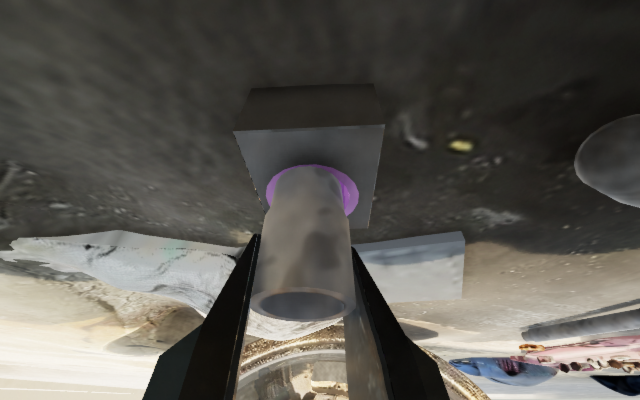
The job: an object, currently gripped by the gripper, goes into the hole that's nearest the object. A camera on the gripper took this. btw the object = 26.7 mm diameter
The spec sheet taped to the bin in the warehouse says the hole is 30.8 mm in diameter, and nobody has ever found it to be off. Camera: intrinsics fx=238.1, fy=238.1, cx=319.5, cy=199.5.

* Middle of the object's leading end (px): [308, 191]
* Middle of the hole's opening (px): [312, 199]
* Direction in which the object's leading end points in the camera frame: [0.01, -0.75, 0.66]
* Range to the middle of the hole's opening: 10.0 cm
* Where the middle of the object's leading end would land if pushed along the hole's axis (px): [309, 178]

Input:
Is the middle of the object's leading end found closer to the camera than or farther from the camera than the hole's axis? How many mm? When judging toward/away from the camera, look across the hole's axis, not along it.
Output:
Closer, 12 mm

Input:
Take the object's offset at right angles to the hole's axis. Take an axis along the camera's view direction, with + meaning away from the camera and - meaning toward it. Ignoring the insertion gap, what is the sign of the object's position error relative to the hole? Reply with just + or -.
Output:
-

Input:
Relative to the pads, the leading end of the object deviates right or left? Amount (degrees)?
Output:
Right, 1°

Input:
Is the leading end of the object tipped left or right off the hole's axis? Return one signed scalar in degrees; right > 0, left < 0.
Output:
-1
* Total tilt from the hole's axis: 1°
